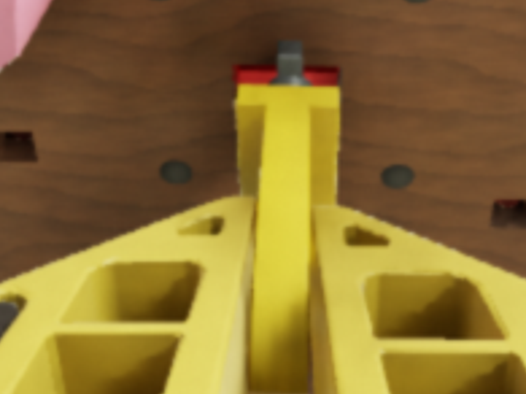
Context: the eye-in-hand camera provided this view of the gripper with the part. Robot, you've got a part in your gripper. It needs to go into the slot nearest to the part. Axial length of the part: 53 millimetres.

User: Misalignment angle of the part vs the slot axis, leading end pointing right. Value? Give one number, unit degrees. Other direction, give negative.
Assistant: 1
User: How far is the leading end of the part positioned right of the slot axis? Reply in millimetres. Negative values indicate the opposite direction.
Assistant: 1
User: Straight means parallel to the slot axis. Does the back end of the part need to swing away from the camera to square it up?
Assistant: No
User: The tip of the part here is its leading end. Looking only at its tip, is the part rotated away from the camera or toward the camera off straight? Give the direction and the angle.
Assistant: Toward the camera, 2°
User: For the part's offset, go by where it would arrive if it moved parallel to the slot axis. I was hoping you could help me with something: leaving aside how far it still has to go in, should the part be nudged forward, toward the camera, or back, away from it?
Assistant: back
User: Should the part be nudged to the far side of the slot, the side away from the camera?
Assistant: Yes
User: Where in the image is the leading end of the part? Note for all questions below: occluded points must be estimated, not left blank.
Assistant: (290, 78)
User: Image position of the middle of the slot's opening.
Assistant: (287, 87)
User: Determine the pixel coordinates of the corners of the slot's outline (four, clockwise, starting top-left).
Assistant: (232, 65), (342, 66), (340, 108), (233, 106)
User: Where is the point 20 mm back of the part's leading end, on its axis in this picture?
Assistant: (287, 173)
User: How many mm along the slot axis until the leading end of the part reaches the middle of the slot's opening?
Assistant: 1 mm
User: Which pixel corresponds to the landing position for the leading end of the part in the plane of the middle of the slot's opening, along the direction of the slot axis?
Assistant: (290, 74)
